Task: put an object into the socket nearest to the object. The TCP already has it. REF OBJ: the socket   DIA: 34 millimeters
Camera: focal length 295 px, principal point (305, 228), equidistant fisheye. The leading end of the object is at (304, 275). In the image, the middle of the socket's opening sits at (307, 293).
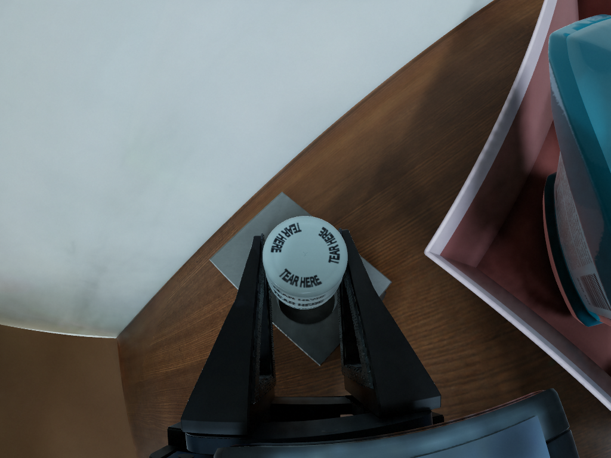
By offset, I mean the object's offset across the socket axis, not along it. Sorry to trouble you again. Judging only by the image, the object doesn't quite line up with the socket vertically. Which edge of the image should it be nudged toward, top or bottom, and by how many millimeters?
Bottom, 3 mm
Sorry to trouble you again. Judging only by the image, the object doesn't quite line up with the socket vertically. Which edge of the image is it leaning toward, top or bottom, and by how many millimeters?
Top, 3 mm
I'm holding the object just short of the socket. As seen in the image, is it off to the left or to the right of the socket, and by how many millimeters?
To the left, 2 mm
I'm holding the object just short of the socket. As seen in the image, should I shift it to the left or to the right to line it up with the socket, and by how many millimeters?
To the right, 2 mm
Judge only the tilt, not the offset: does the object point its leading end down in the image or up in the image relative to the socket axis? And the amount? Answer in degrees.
up, 1 degree
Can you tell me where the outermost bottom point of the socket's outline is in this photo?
(307, 324)
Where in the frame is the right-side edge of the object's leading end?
(338, 275)
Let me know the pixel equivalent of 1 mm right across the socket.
1.8
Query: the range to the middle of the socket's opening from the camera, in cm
16.1 cm
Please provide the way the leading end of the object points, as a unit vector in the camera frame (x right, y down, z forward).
[-0.02, 0.39, 0.92]
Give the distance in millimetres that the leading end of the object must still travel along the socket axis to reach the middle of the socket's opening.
Can't tell exactly when looking along the axis: roughly 18 to 35 mm. A look from the side would help.
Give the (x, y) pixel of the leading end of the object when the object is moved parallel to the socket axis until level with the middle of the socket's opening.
(303, 288)
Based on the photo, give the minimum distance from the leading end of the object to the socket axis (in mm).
3 mm
